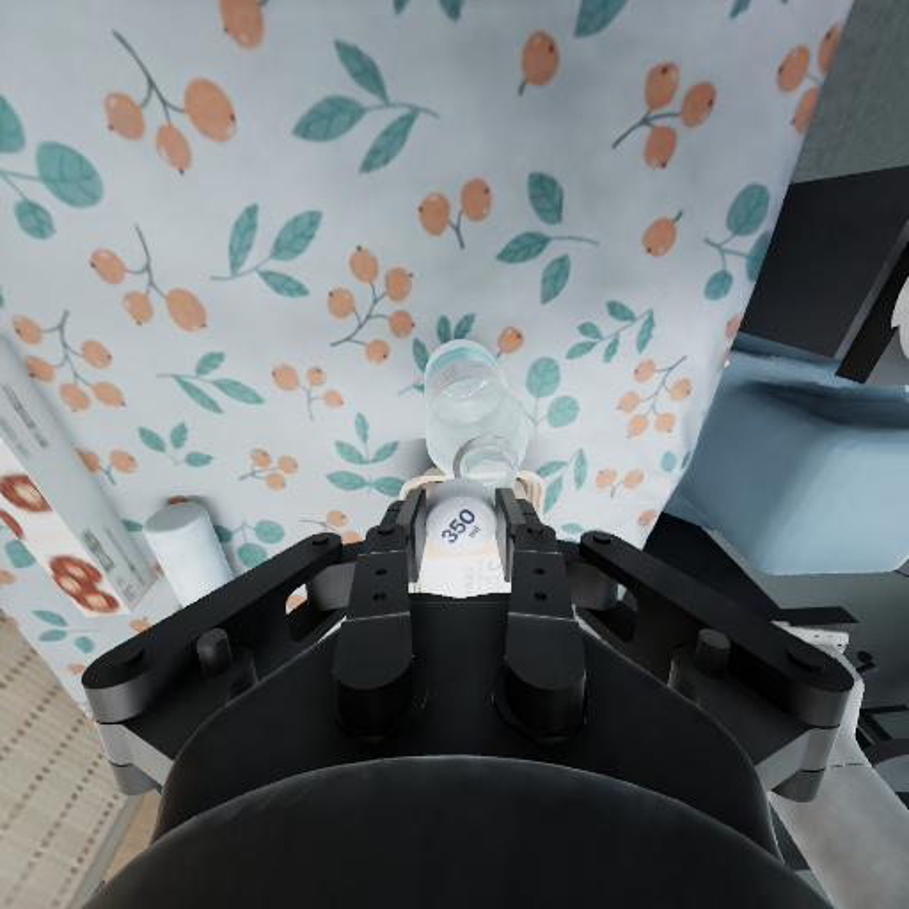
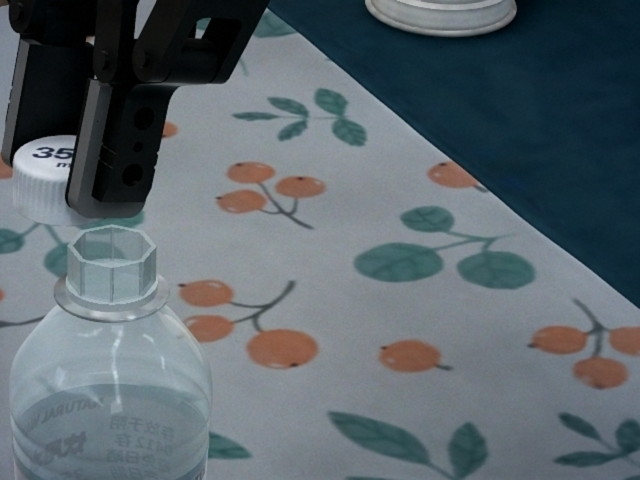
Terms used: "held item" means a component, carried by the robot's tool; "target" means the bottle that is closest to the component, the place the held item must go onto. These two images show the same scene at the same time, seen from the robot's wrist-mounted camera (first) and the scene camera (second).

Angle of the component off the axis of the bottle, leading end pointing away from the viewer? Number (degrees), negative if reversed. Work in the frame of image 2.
-2
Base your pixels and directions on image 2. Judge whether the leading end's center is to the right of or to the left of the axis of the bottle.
Left
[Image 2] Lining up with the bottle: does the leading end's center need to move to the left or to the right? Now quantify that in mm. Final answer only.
Right, 13 mm
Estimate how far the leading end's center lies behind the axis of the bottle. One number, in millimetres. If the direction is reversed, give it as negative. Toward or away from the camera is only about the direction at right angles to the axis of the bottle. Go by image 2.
10
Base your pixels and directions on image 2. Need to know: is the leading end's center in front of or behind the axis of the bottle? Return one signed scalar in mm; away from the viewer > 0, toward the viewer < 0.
10
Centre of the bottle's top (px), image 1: (490, 482)
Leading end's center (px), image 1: (459, 505)
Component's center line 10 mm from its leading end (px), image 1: (460, 520)
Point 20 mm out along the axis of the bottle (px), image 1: (498, 510)
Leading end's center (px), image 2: (66, 202)
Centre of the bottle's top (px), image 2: (111, 245)
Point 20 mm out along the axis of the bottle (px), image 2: (112, 182)
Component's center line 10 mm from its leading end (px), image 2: (66, 170)
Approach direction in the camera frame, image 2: [-0.04, 0.87, 0.49]
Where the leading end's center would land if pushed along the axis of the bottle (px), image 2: (66, 228)
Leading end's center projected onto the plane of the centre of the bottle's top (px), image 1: (458, 494)
